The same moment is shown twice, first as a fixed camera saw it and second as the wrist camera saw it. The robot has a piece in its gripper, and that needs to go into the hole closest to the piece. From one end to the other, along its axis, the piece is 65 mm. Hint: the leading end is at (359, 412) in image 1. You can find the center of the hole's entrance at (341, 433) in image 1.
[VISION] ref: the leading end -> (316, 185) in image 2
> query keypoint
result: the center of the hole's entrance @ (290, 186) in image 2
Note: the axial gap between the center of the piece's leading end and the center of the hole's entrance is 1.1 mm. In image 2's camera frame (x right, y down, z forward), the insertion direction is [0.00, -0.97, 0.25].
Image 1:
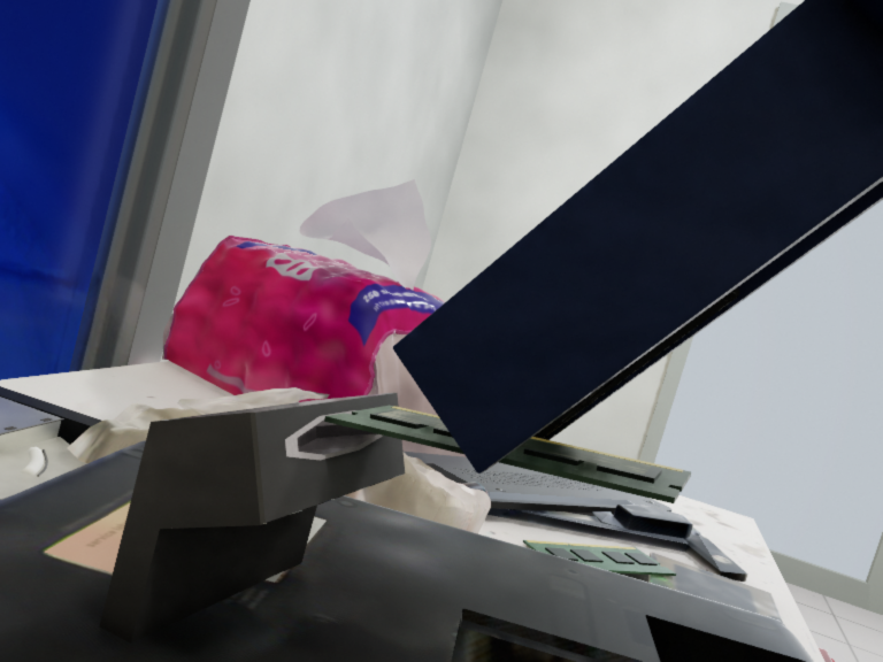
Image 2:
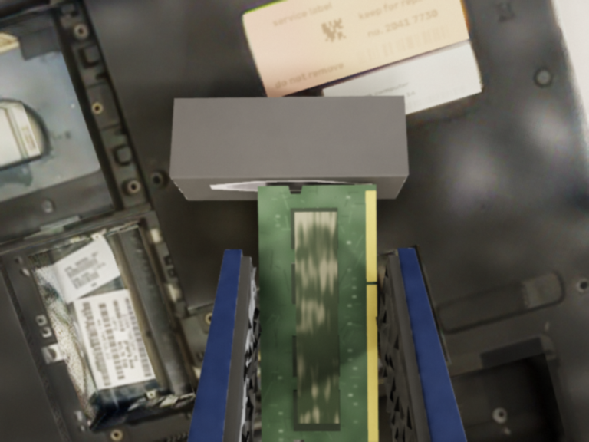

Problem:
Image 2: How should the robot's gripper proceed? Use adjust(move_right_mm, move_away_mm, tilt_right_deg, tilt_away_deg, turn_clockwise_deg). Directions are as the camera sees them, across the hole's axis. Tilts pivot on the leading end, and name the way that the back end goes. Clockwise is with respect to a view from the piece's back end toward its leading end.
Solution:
adjust(-6.5, 3.5, 0, -16, 0)

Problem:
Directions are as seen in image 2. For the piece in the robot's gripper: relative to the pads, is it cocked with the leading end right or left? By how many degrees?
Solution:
0°

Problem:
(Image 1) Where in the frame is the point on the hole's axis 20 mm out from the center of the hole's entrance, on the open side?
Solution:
(434, 426)

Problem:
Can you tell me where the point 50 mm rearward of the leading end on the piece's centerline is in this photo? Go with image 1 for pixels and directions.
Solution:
(600, 467)

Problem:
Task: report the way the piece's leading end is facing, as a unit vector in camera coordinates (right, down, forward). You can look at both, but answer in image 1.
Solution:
[-0.92, -0.17, 0.36]

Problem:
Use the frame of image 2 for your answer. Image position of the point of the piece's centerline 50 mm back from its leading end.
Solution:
(319, 387)

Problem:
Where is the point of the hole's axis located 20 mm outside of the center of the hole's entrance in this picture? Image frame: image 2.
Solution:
(290, 264)

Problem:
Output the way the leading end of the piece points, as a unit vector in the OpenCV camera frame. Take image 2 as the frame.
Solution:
[-0.01, -1.00, -0.03]

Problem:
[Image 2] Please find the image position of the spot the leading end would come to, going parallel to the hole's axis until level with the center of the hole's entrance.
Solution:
(316, 181)

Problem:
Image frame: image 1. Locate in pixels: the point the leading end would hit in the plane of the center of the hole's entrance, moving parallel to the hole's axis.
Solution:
(354, 413)

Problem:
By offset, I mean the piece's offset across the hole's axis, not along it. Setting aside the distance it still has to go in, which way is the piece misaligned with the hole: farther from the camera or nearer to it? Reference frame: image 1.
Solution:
Farther

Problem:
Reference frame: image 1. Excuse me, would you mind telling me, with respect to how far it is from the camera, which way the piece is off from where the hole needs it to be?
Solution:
Too far from the camera
